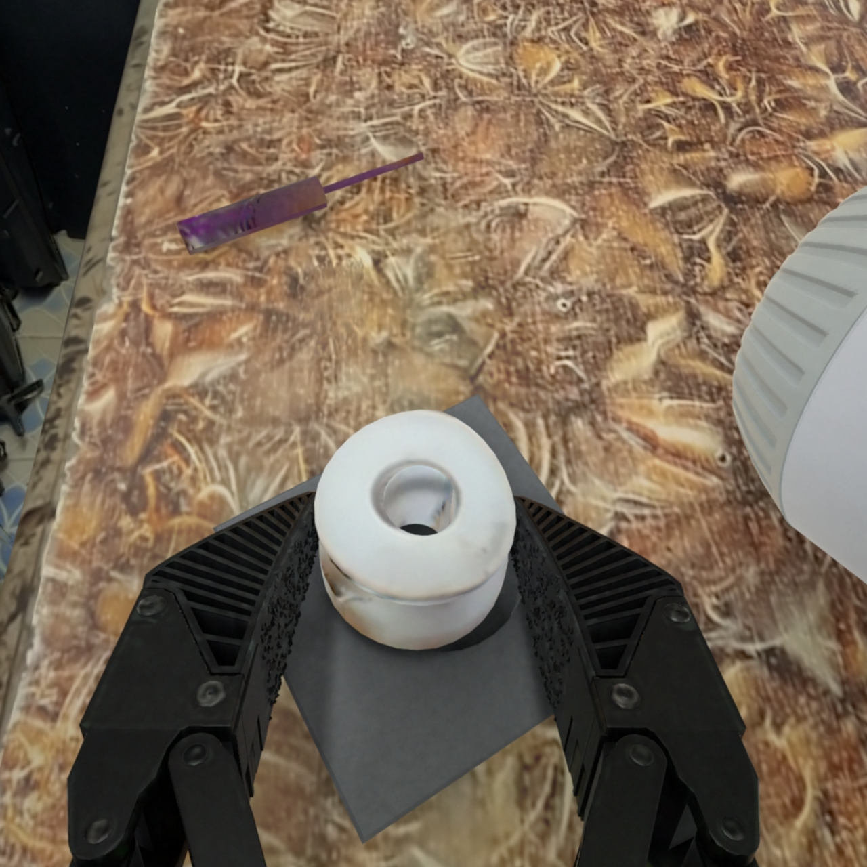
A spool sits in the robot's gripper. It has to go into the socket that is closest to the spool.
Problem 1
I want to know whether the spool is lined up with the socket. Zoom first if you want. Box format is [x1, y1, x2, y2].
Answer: [150, 430, 560, 840]
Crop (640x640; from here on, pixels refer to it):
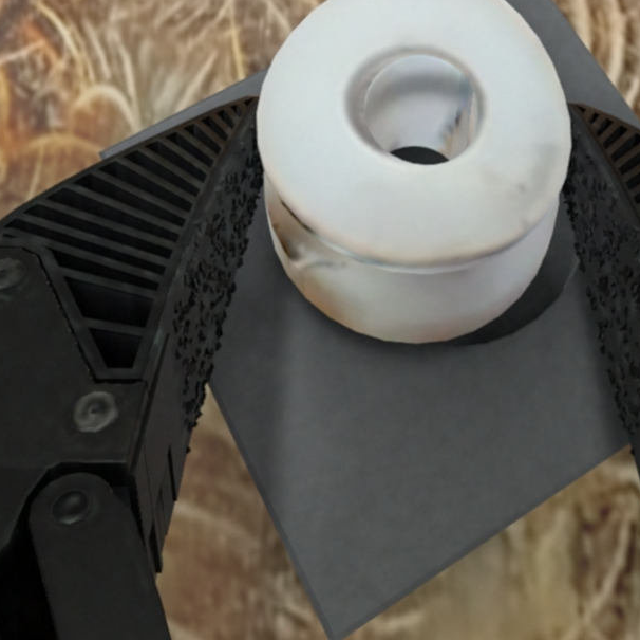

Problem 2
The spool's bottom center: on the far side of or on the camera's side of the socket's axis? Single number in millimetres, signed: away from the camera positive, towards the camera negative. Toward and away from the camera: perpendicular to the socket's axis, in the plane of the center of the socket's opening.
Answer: -2.5

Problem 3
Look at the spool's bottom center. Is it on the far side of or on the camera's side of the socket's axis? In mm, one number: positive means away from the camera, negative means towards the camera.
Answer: -2.5

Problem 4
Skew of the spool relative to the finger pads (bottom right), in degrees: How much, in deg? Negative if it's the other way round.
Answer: 0

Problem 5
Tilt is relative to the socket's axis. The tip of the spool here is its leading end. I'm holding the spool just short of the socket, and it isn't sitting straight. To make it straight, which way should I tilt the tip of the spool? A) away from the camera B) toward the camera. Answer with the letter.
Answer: A

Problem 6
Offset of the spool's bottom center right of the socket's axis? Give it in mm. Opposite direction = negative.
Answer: -7.1

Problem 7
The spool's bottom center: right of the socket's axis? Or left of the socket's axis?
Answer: Left

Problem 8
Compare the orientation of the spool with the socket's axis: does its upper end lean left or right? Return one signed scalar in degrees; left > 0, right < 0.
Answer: 0

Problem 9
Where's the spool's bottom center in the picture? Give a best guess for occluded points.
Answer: [416, 192]

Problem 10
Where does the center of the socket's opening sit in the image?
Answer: [455, 192]

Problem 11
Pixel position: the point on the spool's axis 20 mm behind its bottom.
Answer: [420, 137]

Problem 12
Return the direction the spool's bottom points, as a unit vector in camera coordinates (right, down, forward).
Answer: [-0.06, 0.60, 0.80]

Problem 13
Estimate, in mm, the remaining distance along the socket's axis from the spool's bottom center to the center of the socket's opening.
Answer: 5.4 mm

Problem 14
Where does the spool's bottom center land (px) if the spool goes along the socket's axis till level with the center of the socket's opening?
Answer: [415, 201]

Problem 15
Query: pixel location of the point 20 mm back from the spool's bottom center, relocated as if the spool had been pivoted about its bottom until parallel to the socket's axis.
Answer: [418, 154]
